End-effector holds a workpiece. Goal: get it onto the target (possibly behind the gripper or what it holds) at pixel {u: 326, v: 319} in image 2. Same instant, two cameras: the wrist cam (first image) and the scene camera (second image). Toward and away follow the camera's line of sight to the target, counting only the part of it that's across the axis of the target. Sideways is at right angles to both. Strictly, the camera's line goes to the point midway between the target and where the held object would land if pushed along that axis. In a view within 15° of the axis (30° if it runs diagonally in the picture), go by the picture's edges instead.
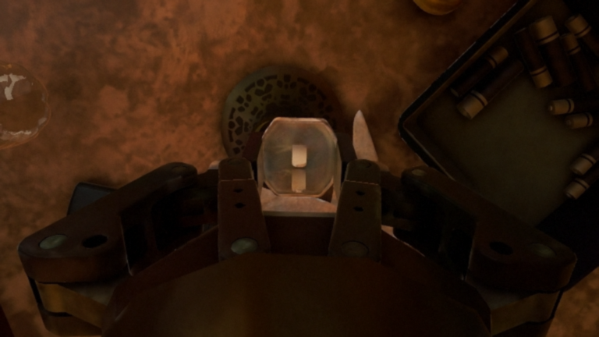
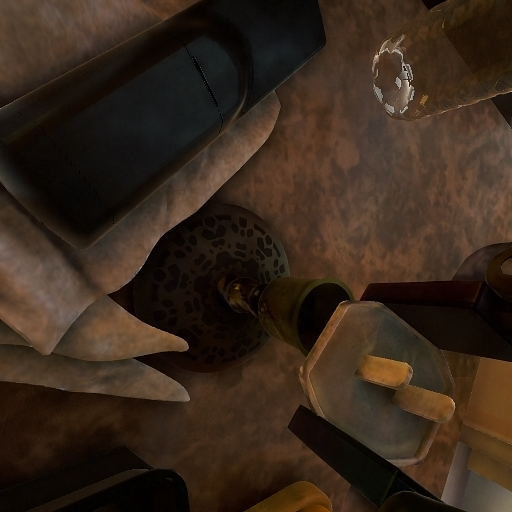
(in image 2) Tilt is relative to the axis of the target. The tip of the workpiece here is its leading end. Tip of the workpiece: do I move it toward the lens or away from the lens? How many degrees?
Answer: Toward the lens, 18.1°
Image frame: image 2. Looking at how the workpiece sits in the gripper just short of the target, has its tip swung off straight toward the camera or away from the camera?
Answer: Its tip has swung 18.1° away from the camera.
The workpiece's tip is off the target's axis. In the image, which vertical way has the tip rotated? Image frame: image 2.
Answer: Down
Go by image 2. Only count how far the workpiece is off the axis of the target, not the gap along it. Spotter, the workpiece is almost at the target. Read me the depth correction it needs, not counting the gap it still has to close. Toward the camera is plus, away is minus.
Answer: -5.9 mm
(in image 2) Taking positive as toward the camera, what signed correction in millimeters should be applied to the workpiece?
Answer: -5.9 mm
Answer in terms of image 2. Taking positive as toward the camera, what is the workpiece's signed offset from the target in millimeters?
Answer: +5.9 mm
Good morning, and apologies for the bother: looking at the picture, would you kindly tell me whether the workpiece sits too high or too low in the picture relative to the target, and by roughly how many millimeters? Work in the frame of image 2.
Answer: Too low, by 11.7 mm
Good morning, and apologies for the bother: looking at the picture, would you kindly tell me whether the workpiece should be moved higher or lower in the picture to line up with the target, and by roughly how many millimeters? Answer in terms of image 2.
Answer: Higher, by 11.7 mm
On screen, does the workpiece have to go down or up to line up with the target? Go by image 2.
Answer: Up
